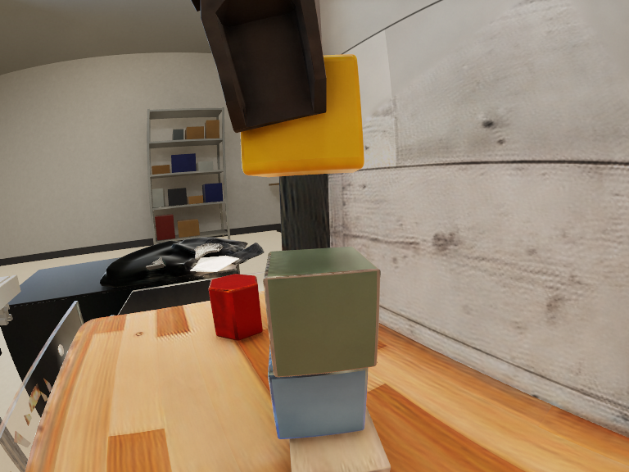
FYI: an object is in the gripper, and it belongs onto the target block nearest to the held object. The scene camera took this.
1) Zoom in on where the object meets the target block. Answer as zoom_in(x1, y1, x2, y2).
zoom_in(230, 90, 480, 340)
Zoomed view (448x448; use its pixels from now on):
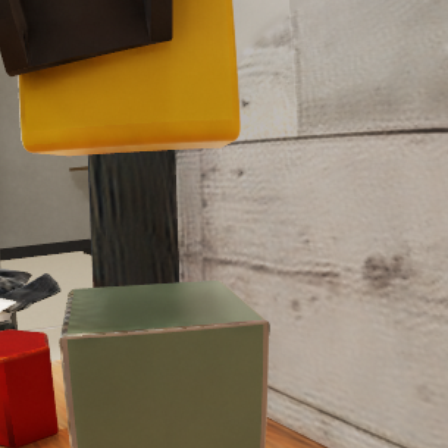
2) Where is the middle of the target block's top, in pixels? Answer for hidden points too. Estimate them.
(155, 302)
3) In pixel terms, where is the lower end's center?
(137, 148)
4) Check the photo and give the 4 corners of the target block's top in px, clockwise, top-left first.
(68, 288), (222, 278), (273, 320), (56, 336)
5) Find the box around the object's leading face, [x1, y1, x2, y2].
[19, 140, 242, 156]
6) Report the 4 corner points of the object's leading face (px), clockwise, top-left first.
(19, 153), (242, 140), (225, 148), (66, 156)
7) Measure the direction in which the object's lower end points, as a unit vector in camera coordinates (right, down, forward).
[0.05, 0.98, 0.17]
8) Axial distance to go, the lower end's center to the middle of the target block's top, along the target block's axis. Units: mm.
24.6 mm
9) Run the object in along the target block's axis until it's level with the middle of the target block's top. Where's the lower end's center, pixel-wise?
(144, 303)
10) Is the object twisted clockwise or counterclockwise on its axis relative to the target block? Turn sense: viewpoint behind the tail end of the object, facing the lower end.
Clockwise
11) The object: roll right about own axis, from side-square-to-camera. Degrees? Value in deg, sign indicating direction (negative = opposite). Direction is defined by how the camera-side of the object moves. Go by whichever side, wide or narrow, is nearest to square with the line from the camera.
-5
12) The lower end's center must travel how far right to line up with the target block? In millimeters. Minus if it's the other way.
1.7
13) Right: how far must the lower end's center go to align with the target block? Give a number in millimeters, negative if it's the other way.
1.7
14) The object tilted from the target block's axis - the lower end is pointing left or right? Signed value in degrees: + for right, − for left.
1
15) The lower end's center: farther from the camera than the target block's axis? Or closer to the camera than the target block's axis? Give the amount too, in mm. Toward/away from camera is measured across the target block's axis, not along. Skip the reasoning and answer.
Closer, 0.3 mm
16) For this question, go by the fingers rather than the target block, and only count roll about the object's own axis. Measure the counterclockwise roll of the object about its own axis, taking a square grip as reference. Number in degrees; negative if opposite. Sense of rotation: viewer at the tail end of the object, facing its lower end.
-9
